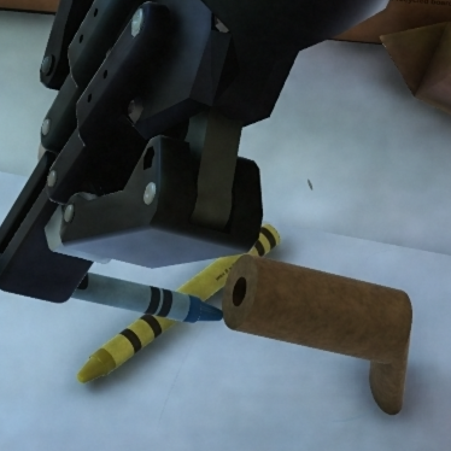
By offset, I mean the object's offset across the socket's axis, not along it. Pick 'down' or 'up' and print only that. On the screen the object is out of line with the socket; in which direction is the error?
down

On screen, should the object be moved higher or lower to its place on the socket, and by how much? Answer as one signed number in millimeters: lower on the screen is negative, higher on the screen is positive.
+8 mm

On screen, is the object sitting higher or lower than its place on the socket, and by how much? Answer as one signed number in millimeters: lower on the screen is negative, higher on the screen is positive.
-8 mm

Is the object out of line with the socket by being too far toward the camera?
No

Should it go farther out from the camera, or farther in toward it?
Farther in toward the camera, 2 mm.

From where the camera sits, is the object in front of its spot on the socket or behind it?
behind
